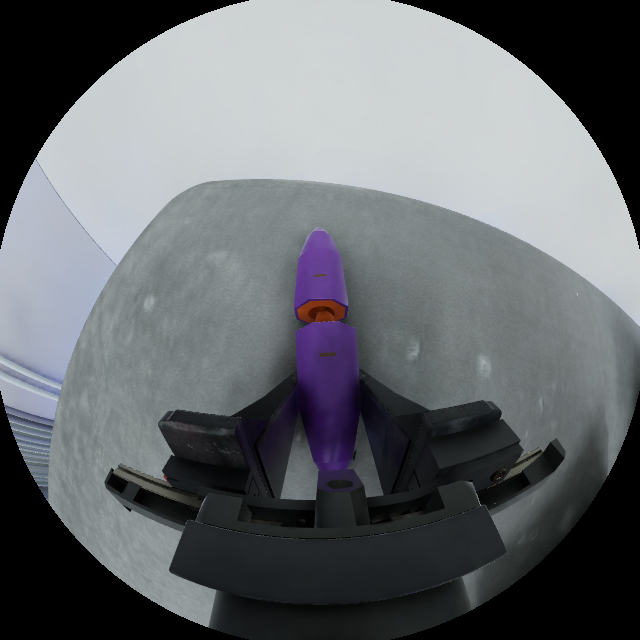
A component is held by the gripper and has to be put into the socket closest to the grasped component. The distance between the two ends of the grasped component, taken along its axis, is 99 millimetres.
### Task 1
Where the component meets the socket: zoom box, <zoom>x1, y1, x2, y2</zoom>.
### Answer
<zoom>280, 270, 380, 370</zoom>
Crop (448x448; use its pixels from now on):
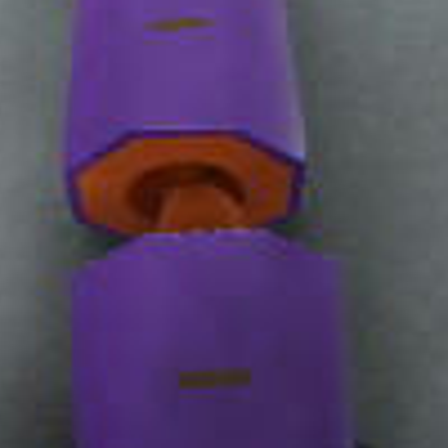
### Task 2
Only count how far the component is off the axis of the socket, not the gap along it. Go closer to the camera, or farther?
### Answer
Farther.
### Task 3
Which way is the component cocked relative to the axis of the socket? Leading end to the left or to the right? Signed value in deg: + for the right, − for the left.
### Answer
-1.3
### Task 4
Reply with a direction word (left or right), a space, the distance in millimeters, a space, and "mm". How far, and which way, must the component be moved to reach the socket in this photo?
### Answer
left 2 mm
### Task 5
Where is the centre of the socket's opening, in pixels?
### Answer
(185, 193)
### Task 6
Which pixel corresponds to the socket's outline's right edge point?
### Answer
(244, 191)
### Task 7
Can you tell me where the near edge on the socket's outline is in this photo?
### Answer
(184, 163)
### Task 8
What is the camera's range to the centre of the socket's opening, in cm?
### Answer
14.5 cm
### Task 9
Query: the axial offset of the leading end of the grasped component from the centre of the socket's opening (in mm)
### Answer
2 mm
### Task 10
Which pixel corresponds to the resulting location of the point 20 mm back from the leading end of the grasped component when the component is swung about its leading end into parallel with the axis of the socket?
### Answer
(203, 325)
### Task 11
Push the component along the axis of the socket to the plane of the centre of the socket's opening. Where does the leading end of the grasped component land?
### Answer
(198, 177)
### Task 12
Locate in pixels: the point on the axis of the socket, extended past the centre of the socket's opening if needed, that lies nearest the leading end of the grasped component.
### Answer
(185, 207)
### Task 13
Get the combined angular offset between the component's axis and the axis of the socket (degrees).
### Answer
1.3°
